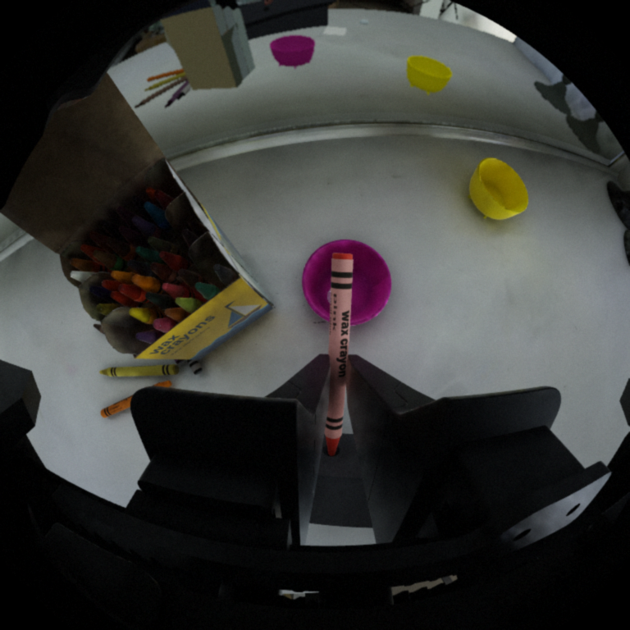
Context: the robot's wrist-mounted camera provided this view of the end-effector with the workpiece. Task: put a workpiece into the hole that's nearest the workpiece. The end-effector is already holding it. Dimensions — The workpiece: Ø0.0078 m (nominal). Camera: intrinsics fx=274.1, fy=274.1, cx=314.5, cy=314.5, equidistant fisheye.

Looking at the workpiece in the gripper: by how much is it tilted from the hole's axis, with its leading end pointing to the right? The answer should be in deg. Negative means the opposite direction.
-2
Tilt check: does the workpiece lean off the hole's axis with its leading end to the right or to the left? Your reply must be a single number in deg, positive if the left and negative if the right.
2
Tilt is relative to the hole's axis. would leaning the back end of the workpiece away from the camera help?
no
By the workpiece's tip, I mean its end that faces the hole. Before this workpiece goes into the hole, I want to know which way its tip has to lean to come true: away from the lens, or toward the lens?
Away from the lens
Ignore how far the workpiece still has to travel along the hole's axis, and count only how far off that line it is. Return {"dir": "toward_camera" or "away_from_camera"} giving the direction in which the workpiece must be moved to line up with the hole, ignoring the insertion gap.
{"dir": "away_from_camera"}
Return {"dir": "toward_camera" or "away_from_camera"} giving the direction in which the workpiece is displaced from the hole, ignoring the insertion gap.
{"dir": "toward_camera"}
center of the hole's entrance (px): [331, 450]
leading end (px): [331, 454]
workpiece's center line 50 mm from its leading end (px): [337, 361]
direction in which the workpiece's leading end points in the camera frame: [-0.02, 0.97, 0.24]
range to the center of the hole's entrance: 14.8 cm
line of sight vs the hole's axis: 43°
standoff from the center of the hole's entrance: 6.2 mm
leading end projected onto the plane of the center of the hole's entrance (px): [331, 462]
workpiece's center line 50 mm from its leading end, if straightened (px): [333, 365]
